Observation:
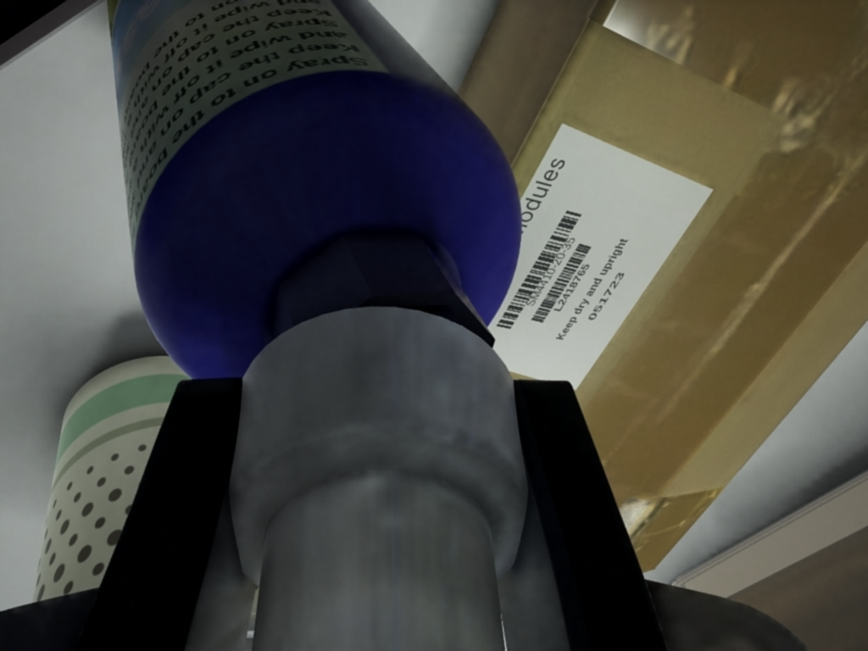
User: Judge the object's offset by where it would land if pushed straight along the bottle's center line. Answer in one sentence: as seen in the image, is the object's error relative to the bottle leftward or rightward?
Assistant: Its error is leftward.

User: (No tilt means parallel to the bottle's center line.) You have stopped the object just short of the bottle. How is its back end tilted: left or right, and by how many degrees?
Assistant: Left, 16°

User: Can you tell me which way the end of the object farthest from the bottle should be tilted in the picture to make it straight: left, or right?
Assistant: Right

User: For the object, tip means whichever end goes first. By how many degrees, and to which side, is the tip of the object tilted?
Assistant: 16° to the right

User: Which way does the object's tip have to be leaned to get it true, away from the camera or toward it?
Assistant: Toward
